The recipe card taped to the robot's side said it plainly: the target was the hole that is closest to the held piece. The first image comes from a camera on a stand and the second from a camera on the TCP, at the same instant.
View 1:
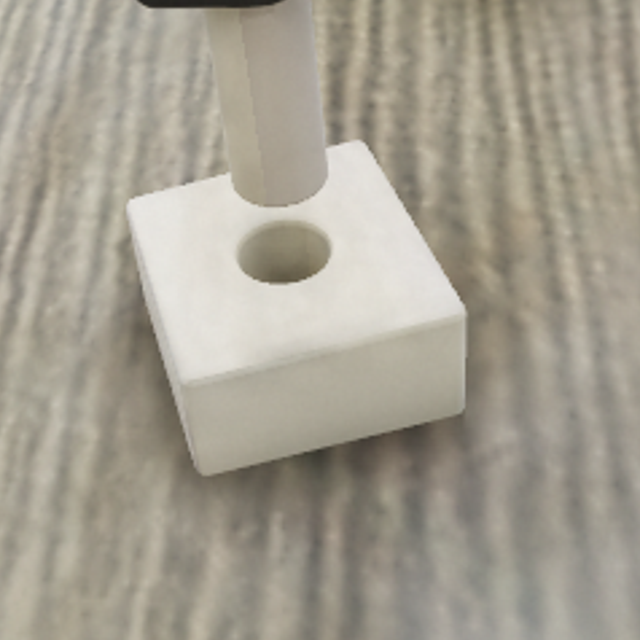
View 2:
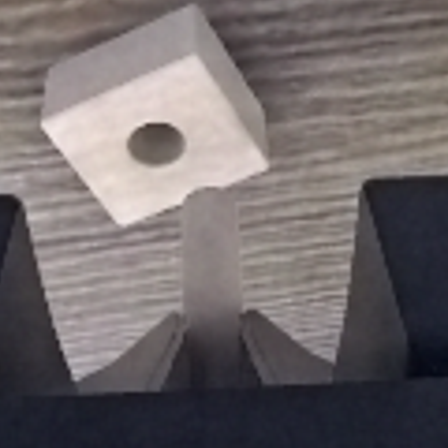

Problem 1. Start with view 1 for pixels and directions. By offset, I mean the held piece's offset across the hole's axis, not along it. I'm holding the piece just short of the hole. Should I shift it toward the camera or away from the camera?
I should shift it away from the camera.
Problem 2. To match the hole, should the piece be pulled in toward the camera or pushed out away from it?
Pushed out
